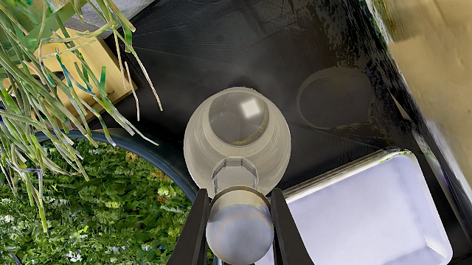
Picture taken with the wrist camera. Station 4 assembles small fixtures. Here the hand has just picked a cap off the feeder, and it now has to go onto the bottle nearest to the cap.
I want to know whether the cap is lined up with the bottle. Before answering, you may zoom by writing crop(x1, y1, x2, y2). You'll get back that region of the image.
crop(180, 105, 340, 265)
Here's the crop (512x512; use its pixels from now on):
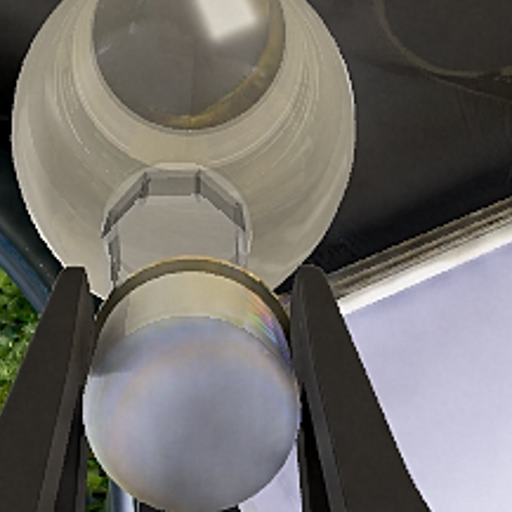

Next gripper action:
Swing the cap's back end 4° away from the camera, pivoting on its leading end. Shift the cap 3.3 mm left and 11.2 mm toward the camera. Then push it straight on.

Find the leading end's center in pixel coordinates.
[192, 356]

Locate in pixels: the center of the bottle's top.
[174, 265]

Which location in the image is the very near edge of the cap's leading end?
[195, 255]

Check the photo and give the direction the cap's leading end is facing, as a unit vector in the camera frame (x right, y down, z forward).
[0.02, -0.13, 0.99]

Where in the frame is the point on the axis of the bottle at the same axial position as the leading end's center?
[173, 288]

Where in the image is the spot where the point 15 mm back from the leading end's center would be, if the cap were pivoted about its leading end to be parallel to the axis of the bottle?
[191, 412]

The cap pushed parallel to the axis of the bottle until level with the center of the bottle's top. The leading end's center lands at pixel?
[192, 329]
